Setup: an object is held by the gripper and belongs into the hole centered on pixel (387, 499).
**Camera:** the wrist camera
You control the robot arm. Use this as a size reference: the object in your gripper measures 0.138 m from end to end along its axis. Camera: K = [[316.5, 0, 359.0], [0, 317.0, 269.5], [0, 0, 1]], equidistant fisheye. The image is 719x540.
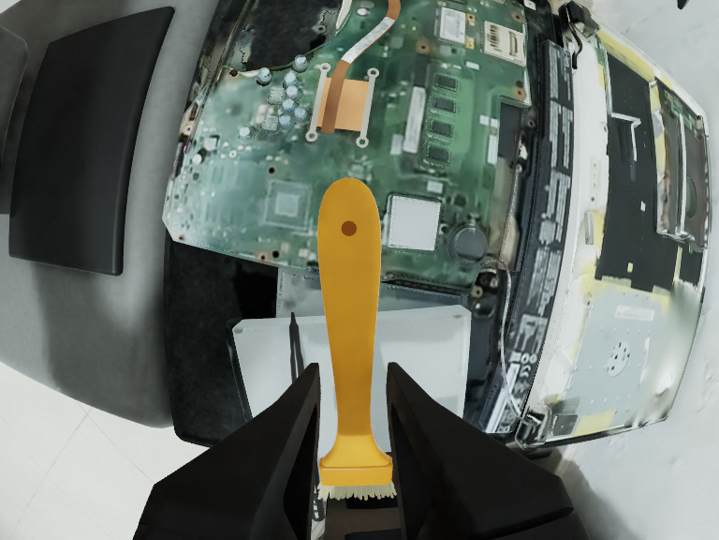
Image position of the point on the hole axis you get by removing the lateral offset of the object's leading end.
[387, 495]

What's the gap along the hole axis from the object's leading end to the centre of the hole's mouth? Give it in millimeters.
3.5 mm

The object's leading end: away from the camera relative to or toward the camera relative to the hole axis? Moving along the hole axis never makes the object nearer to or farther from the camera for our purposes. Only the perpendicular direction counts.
away

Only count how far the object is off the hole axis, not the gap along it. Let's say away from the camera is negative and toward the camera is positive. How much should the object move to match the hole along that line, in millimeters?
+1.5 mm

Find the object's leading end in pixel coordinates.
[357, 494]

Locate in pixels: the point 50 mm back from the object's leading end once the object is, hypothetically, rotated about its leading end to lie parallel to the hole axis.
[350, 412]

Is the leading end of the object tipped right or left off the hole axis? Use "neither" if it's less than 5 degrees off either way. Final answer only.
neither

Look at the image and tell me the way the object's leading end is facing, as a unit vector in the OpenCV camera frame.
[0.01, 0.97, 0.24]

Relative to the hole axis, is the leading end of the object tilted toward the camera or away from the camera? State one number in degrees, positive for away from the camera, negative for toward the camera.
7

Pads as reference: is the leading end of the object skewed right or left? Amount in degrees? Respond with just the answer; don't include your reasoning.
right, 1 degree

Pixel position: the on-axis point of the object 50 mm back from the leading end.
[354, 421]

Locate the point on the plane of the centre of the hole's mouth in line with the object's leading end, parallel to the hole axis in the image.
[357, 498]
